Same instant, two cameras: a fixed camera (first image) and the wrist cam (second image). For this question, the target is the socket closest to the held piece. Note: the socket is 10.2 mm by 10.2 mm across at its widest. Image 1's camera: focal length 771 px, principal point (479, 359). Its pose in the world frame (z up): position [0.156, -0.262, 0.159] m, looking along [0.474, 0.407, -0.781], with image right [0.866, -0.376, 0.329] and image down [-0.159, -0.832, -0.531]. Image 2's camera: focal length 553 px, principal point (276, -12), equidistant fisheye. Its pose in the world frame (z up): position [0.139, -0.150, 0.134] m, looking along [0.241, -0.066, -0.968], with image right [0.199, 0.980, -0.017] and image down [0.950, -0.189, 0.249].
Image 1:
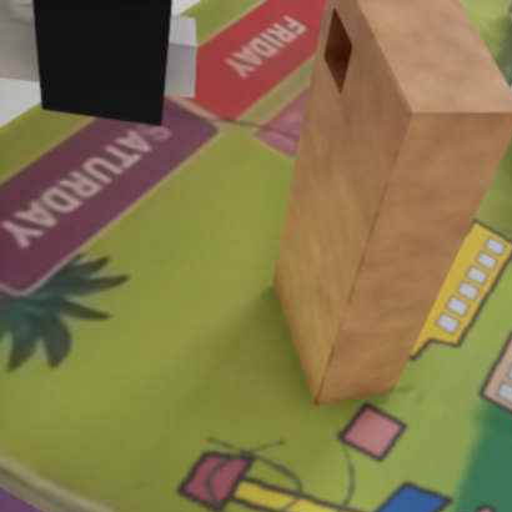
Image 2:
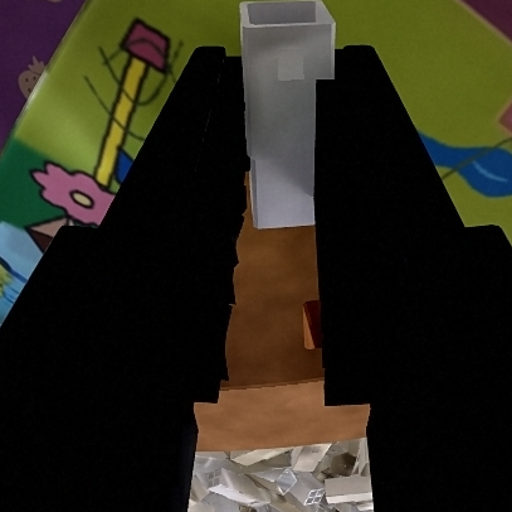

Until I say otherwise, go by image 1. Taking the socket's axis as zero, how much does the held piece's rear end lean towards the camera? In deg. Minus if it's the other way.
-8
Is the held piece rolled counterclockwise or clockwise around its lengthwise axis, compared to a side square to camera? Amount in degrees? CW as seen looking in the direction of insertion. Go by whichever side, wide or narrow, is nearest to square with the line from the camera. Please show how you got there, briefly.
Across its leading end, its midline runs from (193, 83) to (195, 32)
Square to the camera, that would run from (194, 88) to (195, 27)
So it's rolled about 31° clockwise
Final answer: clockwise, 31°
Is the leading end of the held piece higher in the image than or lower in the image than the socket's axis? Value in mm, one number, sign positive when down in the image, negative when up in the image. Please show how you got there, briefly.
Leading end at (194, 58), socket at (337, 51)
Gap along the axis ≈ 24.2 mm
Pushed straight in, it lands at (343, 62)
Its miss has a component of 10.4 px down in the image
Scale that way ≈ 6.32 px/mm
Offset = 10.4 / 6.32 = 1.6 mm
Final answer: 1.6
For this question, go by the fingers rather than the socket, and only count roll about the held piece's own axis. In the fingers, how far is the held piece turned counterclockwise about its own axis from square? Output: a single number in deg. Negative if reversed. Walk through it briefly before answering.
Across its leading end, its midline runs from (193, 83) to (195, 32)
Square in the fingers, that would run from (193, 81) to (196, 34)
So it's rolled about 7° counterclockwise
Final answer: 7
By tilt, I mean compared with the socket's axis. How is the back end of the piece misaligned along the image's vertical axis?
Tilted up
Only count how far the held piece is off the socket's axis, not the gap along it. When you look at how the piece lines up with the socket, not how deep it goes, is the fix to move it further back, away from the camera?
Yes
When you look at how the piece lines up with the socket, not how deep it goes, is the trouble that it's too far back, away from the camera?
No
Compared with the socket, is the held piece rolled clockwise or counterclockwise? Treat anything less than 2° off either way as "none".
counterclockwise
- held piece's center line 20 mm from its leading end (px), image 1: (46, 37)
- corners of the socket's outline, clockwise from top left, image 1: (333, 5), (352, 45), (341, 96), (323, 57)
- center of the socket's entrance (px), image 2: (336, 320)
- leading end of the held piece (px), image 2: (286, 205)
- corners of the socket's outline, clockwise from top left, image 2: (302, 301), (366, 291), (374, 338), (304, 349)
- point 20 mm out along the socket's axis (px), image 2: (315, 224)
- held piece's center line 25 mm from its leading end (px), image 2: (284, 20)
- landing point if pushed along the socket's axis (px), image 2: (316, 324)
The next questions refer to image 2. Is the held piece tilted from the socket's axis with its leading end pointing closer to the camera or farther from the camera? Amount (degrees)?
farther, 2°
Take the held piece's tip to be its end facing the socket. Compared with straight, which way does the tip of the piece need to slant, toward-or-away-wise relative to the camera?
Toward the camera
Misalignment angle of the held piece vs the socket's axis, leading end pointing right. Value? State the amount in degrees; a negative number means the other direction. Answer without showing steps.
-11
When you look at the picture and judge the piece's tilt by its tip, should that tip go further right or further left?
The tip should go further right.
